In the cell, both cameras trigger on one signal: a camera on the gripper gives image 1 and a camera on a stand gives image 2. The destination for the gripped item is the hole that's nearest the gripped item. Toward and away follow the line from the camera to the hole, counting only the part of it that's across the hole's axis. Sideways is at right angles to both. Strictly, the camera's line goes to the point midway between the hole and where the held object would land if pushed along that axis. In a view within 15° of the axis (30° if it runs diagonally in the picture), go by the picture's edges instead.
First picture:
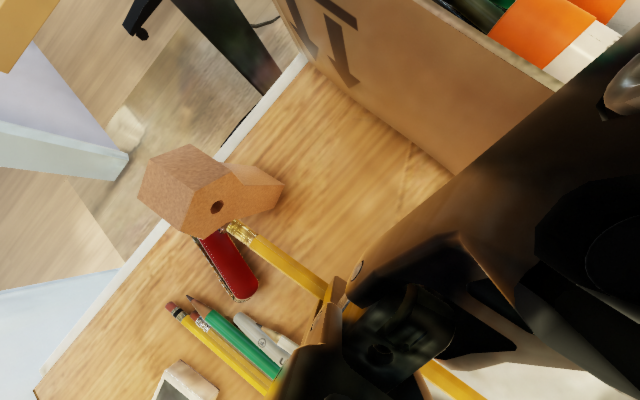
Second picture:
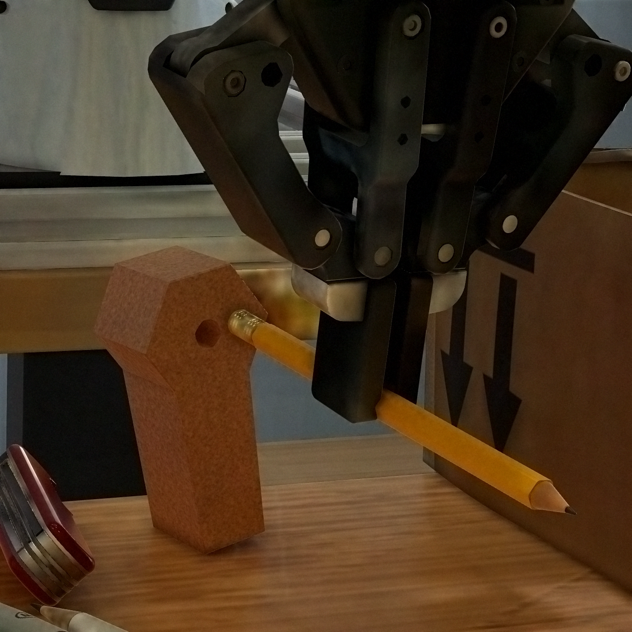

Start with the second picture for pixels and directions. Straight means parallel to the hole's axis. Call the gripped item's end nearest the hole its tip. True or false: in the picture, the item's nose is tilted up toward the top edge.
True

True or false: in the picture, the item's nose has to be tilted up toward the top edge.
False

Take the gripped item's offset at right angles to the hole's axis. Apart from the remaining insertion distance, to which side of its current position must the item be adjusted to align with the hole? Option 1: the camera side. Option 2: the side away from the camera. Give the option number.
2

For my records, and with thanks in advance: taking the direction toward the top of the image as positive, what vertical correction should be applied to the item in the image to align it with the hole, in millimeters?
-6.3 mm

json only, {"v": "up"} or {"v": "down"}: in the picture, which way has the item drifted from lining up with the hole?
{"v": "up"}
